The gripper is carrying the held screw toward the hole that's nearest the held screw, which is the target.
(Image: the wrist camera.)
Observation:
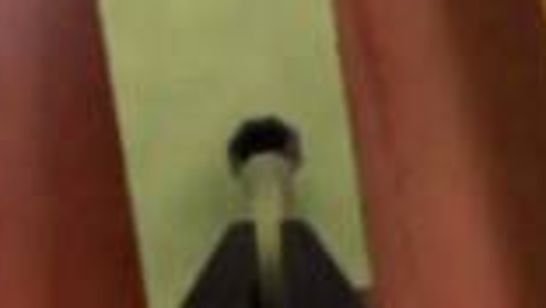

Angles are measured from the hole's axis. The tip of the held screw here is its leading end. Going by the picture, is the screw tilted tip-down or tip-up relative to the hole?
tip-up

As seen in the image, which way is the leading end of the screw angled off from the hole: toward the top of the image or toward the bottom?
top

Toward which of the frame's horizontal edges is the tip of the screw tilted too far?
Toward the top edge

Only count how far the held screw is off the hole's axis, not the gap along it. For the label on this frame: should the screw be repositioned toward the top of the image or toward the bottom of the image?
Top

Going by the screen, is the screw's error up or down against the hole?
The error is down on the screen.

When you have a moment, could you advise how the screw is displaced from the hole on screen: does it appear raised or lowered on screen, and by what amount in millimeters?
Lowered, 3.0 mm

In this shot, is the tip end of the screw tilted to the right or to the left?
It's tilted to the right.

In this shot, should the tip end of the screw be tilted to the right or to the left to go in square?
It should be tilted to the left.
